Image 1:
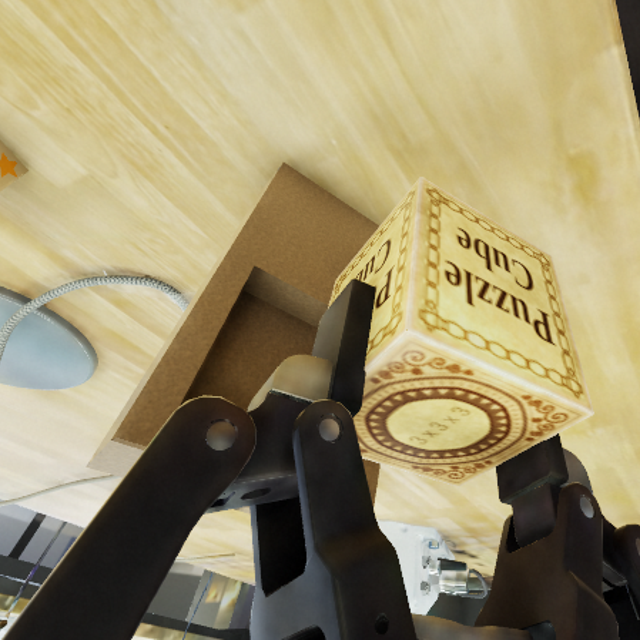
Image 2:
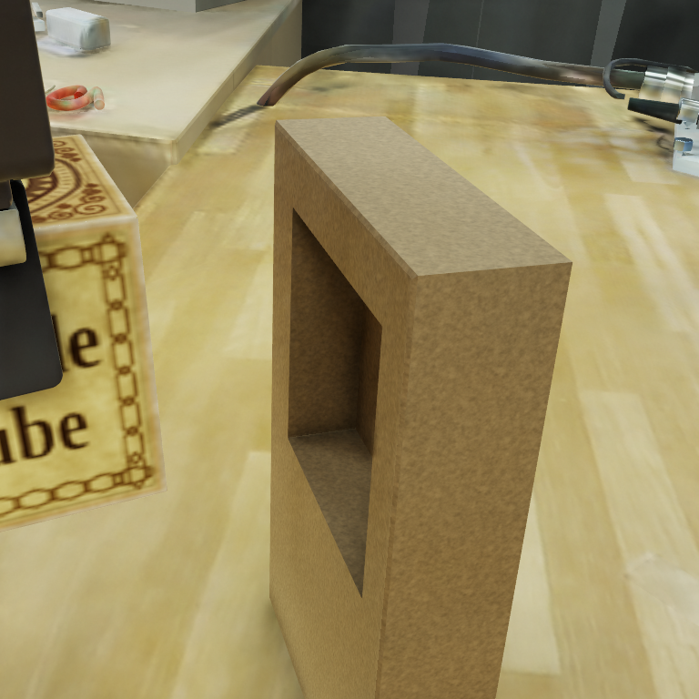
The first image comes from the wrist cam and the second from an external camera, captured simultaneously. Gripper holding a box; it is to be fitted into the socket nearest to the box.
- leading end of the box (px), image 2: [122, 305]
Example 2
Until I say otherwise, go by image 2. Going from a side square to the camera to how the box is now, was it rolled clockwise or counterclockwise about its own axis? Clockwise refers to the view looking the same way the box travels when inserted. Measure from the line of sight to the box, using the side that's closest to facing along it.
clockwise
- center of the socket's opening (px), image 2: [325, 393]
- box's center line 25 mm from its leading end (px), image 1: [433, 340]
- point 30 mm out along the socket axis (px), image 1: [334, 325]
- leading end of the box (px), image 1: [392, 375]
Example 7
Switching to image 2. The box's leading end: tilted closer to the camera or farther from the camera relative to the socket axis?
farther
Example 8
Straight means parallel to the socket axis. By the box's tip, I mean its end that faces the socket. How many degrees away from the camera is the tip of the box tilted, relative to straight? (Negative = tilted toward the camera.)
4.0°
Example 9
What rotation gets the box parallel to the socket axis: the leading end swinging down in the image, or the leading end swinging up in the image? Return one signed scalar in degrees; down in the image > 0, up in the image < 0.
4.8
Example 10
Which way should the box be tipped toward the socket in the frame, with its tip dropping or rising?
dropping
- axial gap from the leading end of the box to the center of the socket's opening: 39.6 mm
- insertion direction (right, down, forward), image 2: [0.95, -0.11, 0.29]
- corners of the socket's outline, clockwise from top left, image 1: [254, 265], [369, 327], [339, 464], [179, 405]
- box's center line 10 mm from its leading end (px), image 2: [75, 313]
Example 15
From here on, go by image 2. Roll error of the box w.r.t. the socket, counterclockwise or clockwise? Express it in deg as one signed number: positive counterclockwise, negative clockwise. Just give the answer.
1.2
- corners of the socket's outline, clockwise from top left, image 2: [292, 206], [382, 326], [362, 599], [287, 438]
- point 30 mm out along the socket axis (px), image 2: [186, 410]
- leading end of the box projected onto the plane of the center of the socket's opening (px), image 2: [300, 289]
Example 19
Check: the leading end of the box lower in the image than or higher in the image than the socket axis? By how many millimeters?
23.6 mm higher
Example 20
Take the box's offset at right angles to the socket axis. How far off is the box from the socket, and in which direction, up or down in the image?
23.6 mm up
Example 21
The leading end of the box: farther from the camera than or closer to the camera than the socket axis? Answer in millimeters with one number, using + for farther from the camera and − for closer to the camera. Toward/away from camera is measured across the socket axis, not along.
11.9
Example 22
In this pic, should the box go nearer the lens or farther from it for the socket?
Nearer
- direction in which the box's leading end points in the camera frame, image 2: [0.92, -0.19, 0.36]
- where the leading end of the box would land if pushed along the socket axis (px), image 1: [331, 413]
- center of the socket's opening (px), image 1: [294, 358]
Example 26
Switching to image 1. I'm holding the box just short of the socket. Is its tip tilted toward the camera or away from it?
Away from the camera.
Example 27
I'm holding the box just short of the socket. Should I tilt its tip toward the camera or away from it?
Toward the camera.
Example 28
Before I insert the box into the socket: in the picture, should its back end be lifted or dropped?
Dropped
